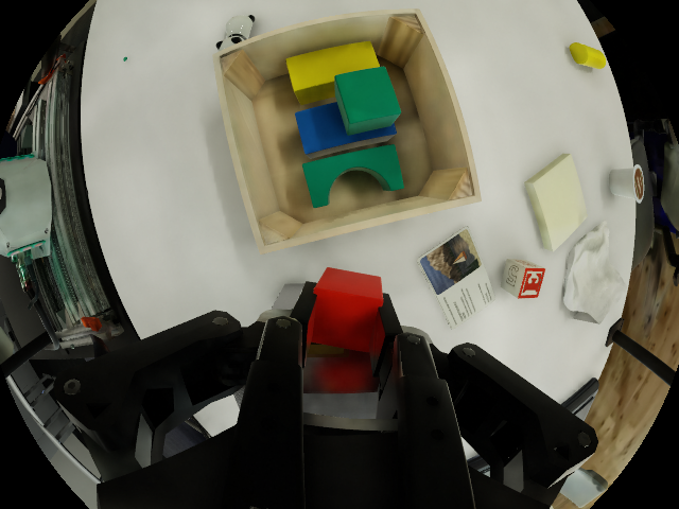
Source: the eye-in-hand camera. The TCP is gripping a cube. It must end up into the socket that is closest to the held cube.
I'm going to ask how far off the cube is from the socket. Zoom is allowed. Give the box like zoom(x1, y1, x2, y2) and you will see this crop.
zoom(230, 220, 470, 460)
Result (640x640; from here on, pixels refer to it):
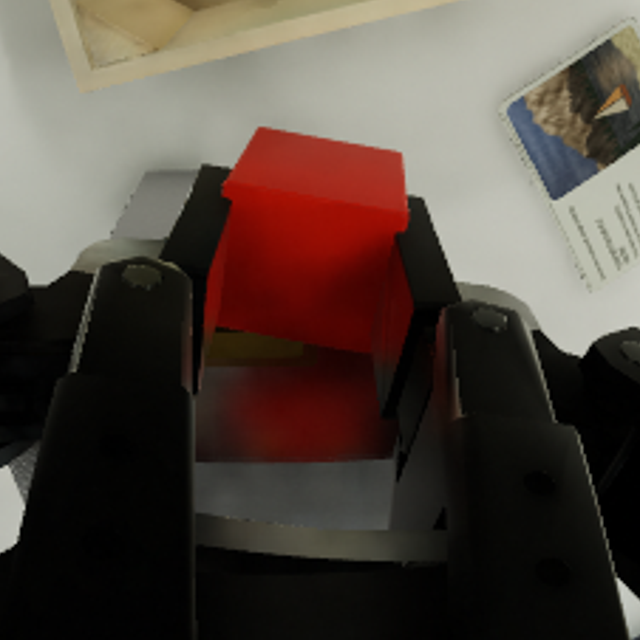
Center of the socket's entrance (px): x=226, y=310
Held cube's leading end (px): x=299, y=297
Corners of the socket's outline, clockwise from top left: x=165, y=271, x=300, y=270, x=303, y=357, x=137, y=356
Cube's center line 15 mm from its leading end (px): x=312, y=230
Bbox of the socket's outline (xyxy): [137, 270, 303, 357]
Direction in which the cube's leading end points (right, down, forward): [-0.15, 0.95, 0.26]
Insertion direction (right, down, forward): [0.03, 0.97, 0.26]
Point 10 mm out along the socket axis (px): x=222, y=269
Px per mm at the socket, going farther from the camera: 2.7
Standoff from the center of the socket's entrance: 5.4 mm
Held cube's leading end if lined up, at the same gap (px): x=224, y=288
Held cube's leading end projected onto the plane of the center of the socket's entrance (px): x=300, y=320
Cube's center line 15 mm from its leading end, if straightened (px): x=298, y=229
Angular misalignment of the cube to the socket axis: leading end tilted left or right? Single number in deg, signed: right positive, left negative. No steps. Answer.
-10
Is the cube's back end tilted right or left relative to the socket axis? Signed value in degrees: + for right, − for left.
10
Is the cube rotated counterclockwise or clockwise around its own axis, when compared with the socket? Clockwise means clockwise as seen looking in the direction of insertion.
Clockwise
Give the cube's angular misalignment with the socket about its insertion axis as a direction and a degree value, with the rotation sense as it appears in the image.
clockwise 7 deg
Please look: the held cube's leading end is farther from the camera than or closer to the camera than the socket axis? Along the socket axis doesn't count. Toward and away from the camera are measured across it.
Closer
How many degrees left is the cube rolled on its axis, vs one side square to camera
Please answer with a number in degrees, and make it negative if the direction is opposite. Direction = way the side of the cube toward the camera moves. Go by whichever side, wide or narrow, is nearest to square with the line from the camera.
1
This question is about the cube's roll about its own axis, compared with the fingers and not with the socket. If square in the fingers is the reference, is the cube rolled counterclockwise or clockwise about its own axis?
Clockwise
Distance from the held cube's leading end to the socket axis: 15.3 mm
